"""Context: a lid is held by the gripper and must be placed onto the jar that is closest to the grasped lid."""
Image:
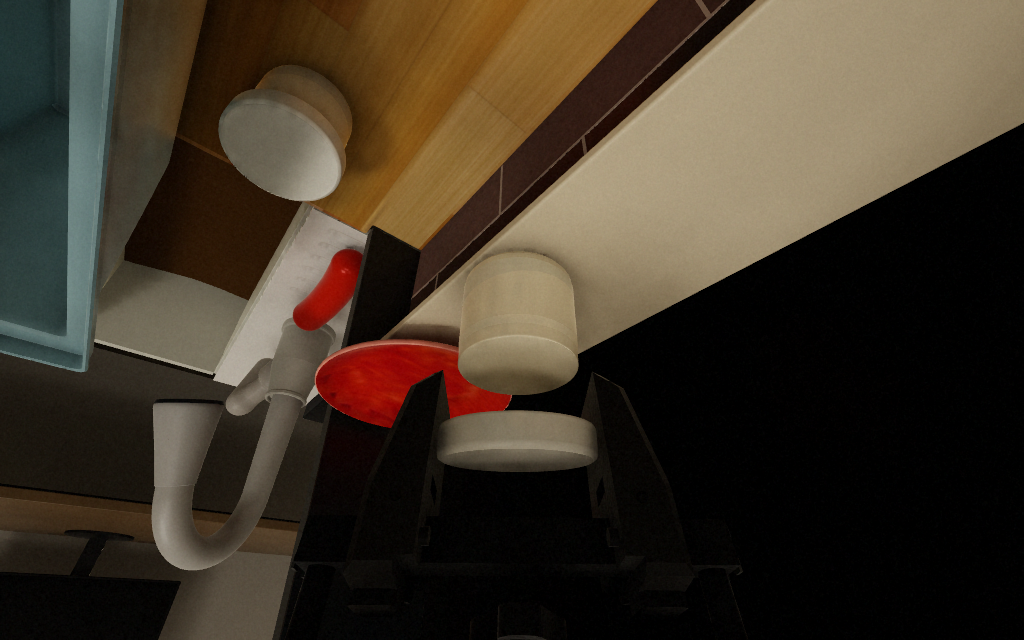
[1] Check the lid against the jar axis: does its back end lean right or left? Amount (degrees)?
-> 0°

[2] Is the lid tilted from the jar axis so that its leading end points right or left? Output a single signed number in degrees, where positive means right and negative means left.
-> 0

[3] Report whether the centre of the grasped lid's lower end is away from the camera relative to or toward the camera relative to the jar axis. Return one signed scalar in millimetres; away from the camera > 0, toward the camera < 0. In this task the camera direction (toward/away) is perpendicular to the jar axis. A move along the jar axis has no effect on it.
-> -3.1

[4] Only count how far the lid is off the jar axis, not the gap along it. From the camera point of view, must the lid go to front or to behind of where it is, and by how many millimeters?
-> To behind, 3.1 mm

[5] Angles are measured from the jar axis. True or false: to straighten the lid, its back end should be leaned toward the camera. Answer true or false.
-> true

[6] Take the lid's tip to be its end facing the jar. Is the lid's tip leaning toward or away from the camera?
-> It's leaning toward the camera.
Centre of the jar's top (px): (518, 369)
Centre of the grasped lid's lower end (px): (517, 430)
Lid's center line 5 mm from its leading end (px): (517, 448)
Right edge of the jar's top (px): (578, 369)
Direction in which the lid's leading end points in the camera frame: [0.01, -0.89, 0.45]
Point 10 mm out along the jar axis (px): (517, 397)

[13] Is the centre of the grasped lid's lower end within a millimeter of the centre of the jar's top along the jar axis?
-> No
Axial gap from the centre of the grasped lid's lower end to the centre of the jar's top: 21.7 mm
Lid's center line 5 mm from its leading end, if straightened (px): (516, 447)
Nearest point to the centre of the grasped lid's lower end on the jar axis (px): (517, 434)
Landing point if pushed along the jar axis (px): (517, 364)
